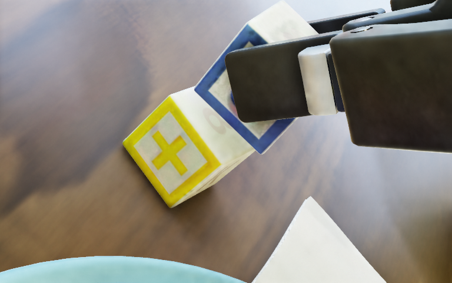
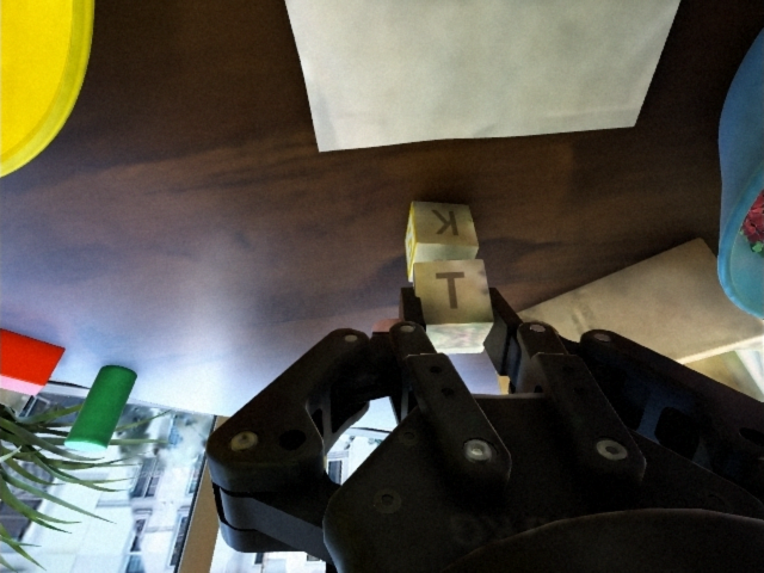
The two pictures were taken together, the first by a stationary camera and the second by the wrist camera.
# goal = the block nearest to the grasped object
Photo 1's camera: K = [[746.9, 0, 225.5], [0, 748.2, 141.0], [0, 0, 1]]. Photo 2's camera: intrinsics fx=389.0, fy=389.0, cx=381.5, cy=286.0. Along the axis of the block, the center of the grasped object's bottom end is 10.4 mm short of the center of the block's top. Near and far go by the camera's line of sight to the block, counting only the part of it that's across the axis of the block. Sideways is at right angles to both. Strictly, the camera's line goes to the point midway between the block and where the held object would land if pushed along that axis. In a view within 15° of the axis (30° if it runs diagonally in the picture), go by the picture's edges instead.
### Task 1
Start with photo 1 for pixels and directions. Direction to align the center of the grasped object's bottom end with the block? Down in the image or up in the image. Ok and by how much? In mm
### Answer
2.5 mm up
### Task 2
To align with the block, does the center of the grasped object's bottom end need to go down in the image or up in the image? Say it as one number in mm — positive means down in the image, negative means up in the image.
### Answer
-2.5
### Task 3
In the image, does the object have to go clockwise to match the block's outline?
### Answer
Yes.
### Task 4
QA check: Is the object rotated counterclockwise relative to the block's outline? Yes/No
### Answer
Yes
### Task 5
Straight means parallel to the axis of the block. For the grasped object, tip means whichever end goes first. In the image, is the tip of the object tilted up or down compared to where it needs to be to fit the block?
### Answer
down
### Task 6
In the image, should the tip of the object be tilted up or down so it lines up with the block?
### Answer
up
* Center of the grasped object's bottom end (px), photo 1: (244, 107)
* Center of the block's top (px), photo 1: (220, 118)
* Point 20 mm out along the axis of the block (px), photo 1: (258, 83)
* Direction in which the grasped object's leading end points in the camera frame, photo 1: [-0.56, 0.61, 0.56]
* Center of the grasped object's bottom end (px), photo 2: (445, 279)
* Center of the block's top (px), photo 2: (442, 265)
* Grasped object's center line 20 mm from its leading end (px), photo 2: (449, 317)
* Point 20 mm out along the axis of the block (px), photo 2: (446, 299)
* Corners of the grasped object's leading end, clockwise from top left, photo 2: (412, 260), (483, 257), (473, 295), (412, 297)
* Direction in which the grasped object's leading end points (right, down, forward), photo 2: [-0.01, -0.84, 0.54]
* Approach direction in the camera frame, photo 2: [-0.01, -0.78, 0.62]
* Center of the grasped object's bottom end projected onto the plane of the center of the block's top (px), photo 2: (443, 262)
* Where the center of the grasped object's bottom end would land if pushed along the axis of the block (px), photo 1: (224, 124)
